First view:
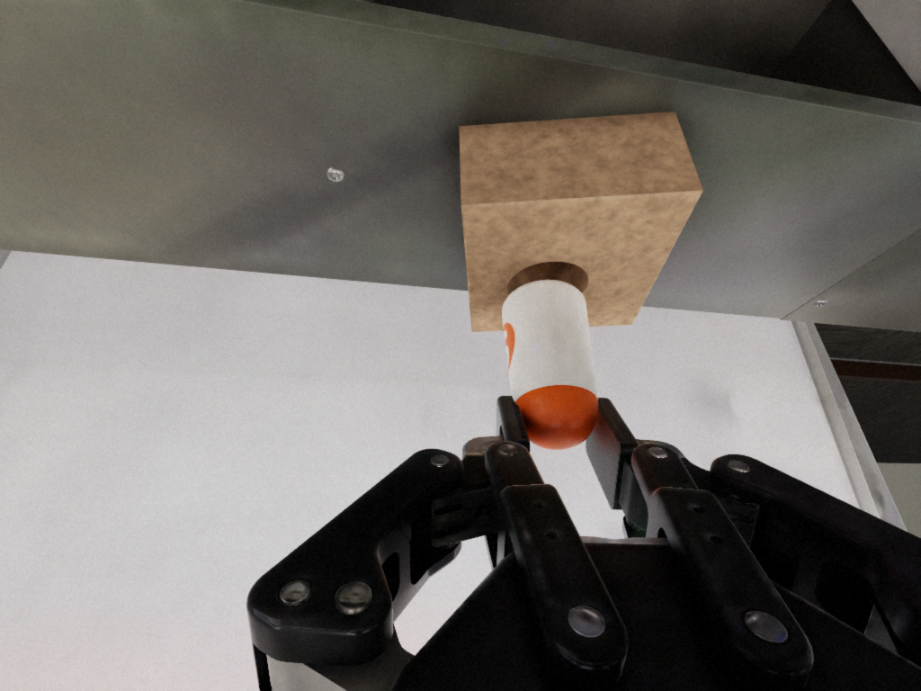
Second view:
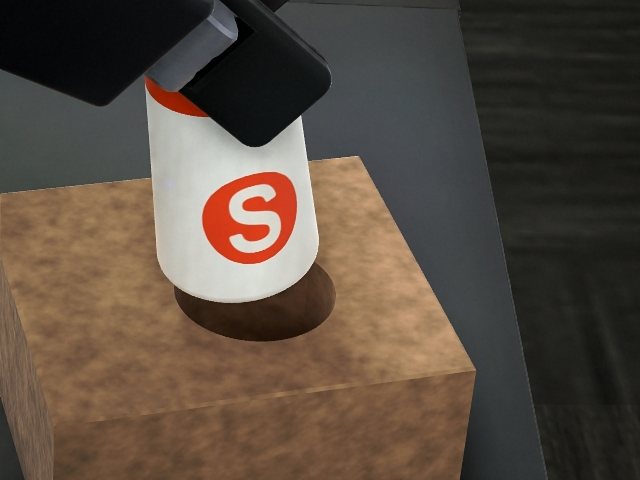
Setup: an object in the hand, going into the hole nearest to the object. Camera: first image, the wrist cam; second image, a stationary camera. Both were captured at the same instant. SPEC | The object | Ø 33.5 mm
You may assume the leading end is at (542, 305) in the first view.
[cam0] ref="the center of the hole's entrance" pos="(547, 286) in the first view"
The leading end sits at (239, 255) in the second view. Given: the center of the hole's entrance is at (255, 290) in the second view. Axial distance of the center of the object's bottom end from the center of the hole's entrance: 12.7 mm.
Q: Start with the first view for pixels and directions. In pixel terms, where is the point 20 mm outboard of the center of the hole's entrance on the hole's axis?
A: (552, 326)

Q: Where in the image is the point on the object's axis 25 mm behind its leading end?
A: (548, 355)

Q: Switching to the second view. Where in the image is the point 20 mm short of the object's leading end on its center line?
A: (230, 179)

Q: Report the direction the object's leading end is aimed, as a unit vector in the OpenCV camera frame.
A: [0.06, 0.77, 0.64]

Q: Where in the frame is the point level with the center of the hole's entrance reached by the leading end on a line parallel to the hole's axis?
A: (235, 304)

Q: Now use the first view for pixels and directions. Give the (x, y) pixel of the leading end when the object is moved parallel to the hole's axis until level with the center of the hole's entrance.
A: (539, 279)

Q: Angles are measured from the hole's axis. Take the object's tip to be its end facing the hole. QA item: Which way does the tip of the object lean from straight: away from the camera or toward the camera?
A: The tip leans 9° away from the camera.

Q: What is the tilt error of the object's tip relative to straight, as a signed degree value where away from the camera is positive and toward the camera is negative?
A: +9°

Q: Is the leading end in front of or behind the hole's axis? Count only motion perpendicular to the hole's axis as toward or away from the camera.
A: In front

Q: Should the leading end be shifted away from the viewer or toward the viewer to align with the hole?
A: Away
